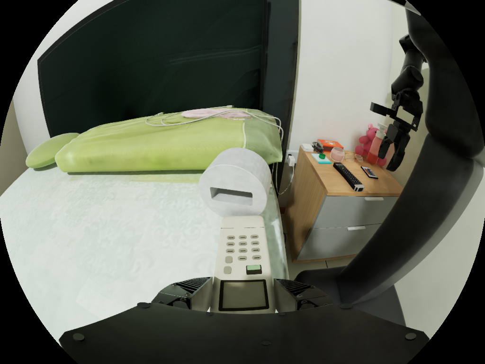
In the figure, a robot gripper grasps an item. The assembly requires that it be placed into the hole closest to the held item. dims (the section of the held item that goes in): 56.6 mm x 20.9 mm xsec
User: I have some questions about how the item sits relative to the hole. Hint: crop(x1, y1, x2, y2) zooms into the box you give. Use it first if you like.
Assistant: crop(130, 110, 320, 300)
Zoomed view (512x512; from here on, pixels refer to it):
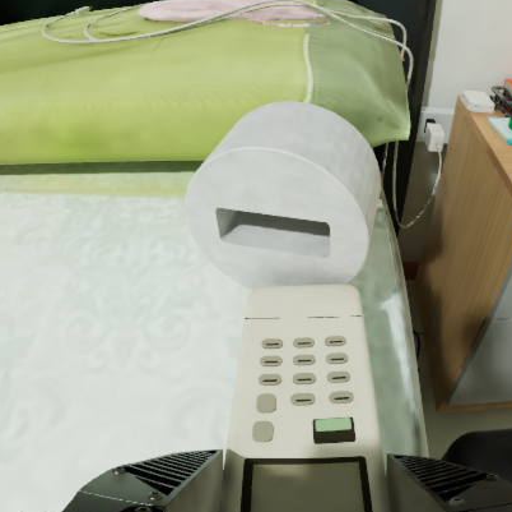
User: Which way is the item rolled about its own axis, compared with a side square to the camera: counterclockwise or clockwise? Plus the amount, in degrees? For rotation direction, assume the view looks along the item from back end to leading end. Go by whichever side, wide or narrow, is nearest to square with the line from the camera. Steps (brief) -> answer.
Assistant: Across its leading end, its midline runs from (257, 299) to (350, 296)
Square to the camera, that would run from (257, 298) to (350, 297)
So it's rolled about 2° counterclockwise
So: counterclockwise, 2°
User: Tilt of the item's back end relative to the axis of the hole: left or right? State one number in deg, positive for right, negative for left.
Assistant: 11
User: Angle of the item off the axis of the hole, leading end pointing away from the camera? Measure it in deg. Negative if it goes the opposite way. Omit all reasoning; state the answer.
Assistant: 12
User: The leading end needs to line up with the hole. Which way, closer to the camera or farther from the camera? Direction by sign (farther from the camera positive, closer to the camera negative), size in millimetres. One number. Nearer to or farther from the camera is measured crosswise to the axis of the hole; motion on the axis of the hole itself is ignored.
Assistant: -27.8
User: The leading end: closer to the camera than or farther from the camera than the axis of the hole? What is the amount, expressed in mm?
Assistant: farther, 27.8 mm
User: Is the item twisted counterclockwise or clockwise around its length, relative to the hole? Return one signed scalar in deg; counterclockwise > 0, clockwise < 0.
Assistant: 1
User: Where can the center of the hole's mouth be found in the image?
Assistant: (271, 233)
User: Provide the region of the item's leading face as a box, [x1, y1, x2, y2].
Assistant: [255, 281, 351, 313]
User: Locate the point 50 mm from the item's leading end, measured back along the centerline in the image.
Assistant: (304, 370)
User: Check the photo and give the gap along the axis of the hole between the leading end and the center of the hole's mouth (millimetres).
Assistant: 7.4 mm
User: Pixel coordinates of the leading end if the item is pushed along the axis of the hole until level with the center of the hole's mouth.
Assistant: (307, 288)
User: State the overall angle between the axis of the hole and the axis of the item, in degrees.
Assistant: 17°
